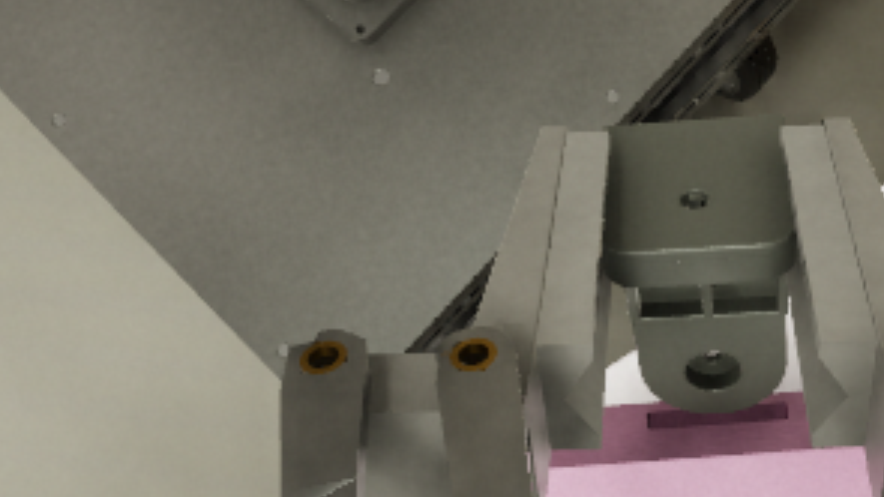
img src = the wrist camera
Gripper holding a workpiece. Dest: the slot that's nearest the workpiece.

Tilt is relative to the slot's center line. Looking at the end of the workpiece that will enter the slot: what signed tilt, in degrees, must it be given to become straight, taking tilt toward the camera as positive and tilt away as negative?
23°
